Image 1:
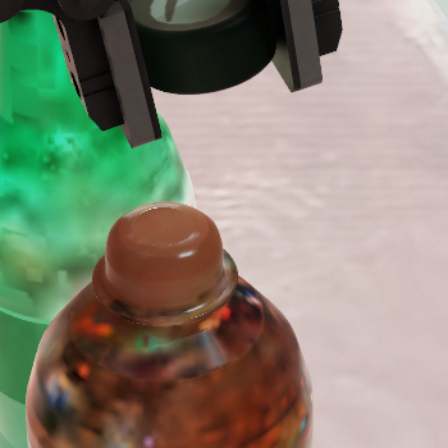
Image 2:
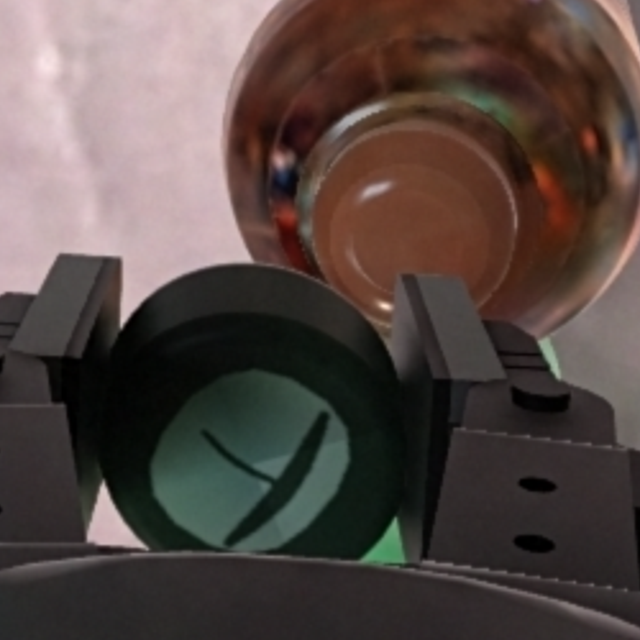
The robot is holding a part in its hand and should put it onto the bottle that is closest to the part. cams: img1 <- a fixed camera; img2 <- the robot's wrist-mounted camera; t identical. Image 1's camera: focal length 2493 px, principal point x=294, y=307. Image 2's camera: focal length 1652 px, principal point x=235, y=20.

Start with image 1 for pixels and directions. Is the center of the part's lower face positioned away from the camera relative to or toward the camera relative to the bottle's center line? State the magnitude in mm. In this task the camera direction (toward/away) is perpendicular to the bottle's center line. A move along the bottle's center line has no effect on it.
away, 10.3 mm
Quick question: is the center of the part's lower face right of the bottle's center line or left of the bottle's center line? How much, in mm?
right, 10.7 mm
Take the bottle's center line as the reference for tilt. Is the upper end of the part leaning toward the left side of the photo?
Yes
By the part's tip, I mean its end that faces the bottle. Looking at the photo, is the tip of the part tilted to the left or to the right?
To the right.
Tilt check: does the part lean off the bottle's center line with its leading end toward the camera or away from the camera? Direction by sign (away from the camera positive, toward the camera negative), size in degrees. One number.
-3
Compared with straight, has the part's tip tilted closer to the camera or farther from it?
Closer to the camera.
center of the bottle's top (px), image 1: x=163, y=226
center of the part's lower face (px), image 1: x=206, y=60
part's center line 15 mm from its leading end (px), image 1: x=193, y=1
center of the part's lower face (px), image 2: x=252, y=388
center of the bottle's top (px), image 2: x=408, y=243
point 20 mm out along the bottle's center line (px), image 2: x=395, y=292
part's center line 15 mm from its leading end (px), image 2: x=248, y=459
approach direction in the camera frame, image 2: [0.18, -0.15, 0.97]
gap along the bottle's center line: 36.4 mm
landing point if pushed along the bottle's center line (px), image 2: x=300, y=283
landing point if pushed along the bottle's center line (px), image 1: x=210, y=196
